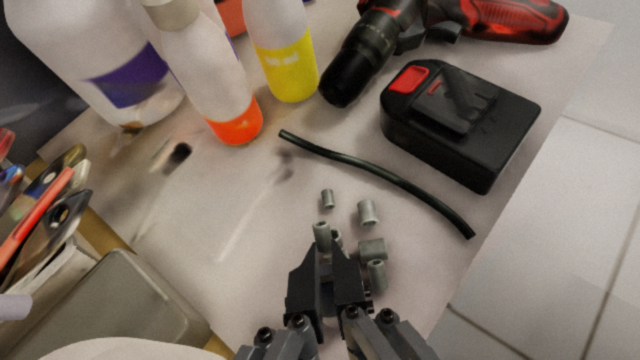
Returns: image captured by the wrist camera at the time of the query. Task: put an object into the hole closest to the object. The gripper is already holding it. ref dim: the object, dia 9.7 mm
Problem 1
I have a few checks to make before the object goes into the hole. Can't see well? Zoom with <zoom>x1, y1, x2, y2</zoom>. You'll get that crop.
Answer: <zoom>260, 200, 360, 300</zoom>
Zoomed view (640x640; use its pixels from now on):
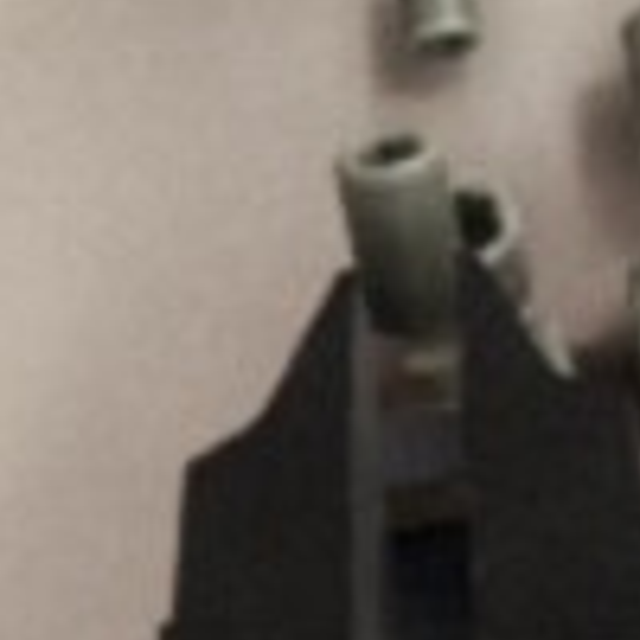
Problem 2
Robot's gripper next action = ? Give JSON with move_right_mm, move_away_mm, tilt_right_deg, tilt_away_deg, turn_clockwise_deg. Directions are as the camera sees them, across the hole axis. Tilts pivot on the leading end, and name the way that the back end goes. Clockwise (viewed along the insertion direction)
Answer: {"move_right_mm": -2.6, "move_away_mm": -8.5, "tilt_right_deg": -1, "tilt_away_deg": 2, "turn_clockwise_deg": 0}
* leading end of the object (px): [419, 313]
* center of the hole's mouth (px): [419, 443]
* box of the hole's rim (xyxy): [350, 406, 487, 483]
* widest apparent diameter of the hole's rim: 140 px
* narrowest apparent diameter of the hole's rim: 72 px
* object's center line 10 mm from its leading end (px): [399, 215]
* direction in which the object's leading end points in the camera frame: [0.18, 0.93, 0.31]
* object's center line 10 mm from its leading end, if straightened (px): [398, 213]
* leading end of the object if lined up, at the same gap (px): [401, 364]
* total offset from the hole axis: 8.9 mm
